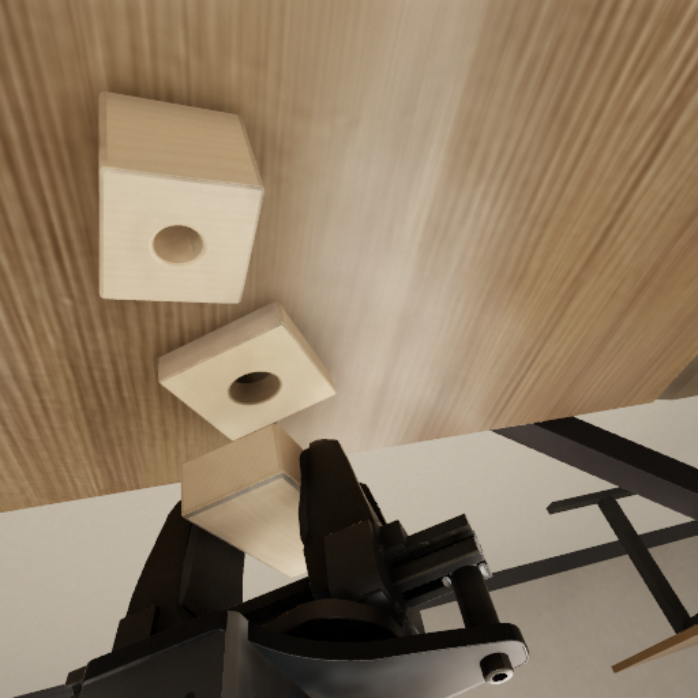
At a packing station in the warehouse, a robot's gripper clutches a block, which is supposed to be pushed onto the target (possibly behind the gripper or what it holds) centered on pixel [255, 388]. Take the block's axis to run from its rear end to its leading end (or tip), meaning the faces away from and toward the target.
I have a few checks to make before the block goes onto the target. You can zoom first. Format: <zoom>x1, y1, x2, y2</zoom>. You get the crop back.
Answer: <zoom>20, 200, 410, 590</zoom>
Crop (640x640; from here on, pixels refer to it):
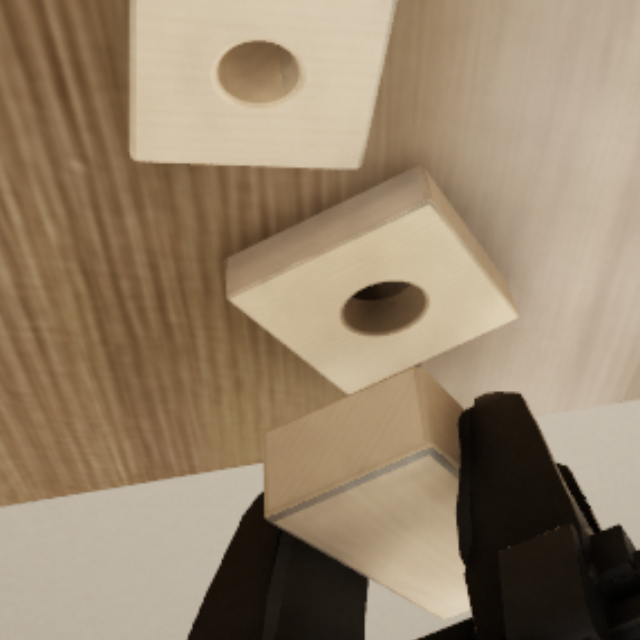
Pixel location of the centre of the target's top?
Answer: (385, 309)
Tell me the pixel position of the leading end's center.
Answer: (424, 468)
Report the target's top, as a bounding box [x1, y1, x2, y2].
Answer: [222, 198, 522, 398]
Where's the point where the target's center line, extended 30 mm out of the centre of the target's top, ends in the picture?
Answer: (413, 437)
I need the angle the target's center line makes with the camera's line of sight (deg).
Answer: 53.1
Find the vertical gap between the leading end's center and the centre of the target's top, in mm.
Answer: 34.0
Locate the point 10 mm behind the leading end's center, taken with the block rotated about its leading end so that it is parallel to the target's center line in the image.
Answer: (436, 518)
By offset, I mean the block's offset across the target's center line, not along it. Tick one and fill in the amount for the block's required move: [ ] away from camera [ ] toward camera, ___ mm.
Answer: Toward camera, 5.1 mm
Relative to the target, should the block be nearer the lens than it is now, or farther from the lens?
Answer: Nearer
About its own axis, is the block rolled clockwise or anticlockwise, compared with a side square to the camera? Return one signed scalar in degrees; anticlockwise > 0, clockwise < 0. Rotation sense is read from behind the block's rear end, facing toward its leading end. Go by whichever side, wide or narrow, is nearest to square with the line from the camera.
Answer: +22.1
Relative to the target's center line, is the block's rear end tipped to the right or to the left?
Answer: left
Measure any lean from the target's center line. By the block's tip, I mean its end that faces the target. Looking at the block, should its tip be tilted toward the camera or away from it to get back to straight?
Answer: toward
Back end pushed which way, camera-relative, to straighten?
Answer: Away from the camera.
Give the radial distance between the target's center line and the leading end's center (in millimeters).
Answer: 5.2
